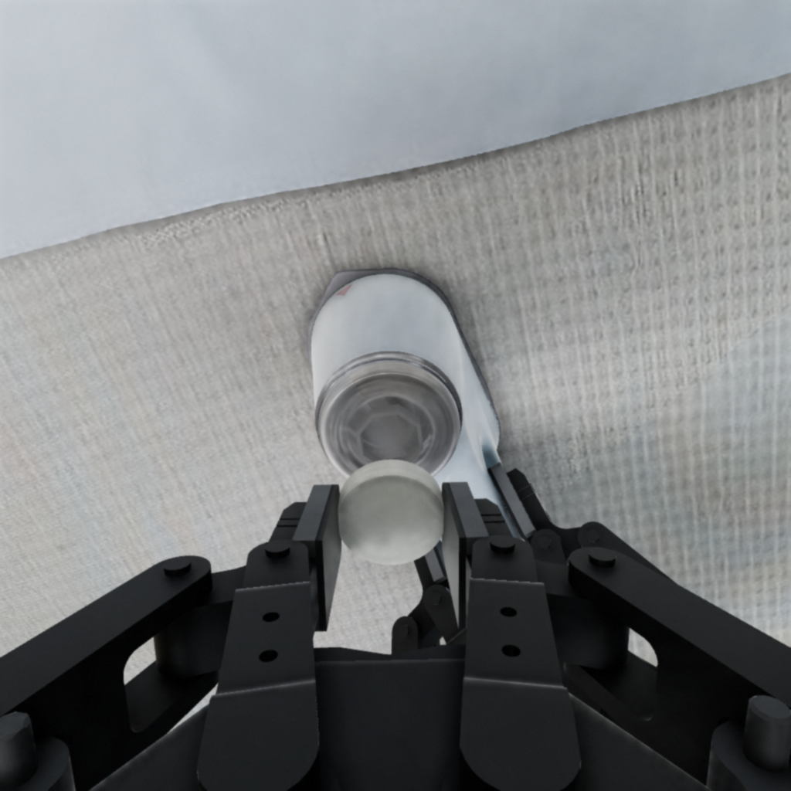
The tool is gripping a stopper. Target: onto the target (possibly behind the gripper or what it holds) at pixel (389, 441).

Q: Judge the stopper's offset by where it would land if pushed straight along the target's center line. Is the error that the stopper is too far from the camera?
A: No

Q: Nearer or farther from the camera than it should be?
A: nearer

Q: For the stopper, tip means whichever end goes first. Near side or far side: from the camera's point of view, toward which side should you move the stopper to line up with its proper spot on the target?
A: Far side
